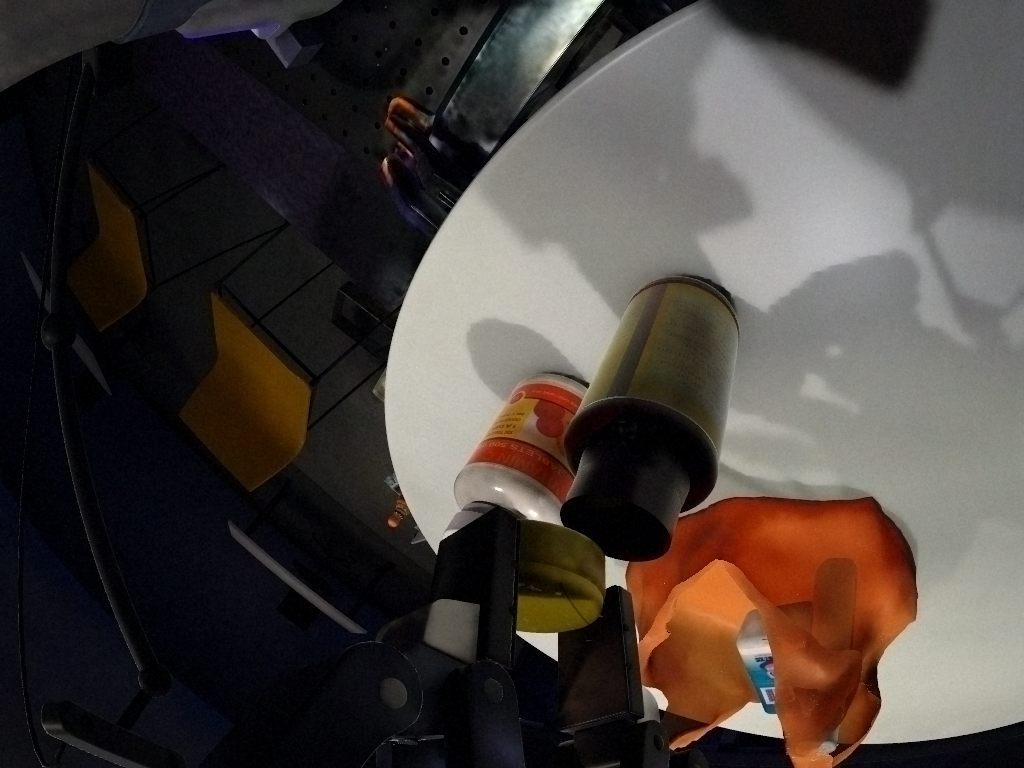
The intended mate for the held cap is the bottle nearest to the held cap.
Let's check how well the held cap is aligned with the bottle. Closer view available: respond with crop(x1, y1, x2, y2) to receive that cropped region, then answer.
crop(370, 360, 700, 690)
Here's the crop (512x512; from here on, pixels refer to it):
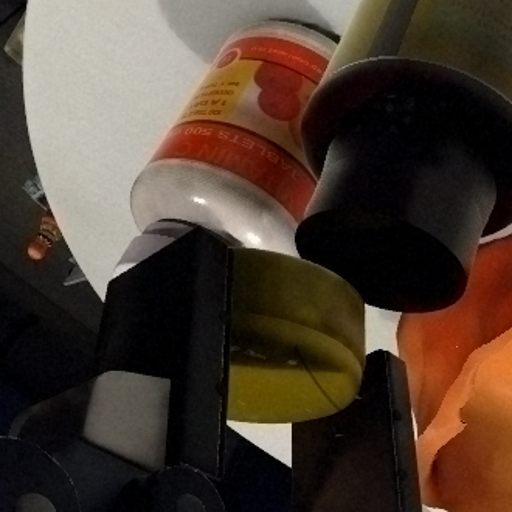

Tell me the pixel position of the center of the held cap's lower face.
(248, 307)

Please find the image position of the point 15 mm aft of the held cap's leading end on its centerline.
(236, 386)

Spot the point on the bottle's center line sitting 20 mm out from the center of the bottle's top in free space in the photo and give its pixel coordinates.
(341, 360)

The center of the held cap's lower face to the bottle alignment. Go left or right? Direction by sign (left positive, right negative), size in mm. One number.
-18.1

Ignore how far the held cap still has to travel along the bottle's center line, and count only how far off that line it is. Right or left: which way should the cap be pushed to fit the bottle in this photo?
It should be pushed to the right.

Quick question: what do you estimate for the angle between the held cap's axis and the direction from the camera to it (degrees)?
63 deg

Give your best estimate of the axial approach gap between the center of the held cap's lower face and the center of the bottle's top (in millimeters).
16.9 mm

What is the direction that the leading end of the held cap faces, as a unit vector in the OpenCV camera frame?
[0.15, -0.67, 0.73]

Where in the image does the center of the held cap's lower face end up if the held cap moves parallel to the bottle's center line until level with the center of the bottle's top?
(286, 231)

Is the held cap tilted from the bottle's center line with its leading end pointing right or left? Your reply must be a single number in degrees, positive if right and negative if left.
-16

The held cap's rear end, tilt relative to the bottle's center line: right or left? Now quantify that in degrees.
Right, 16 deg
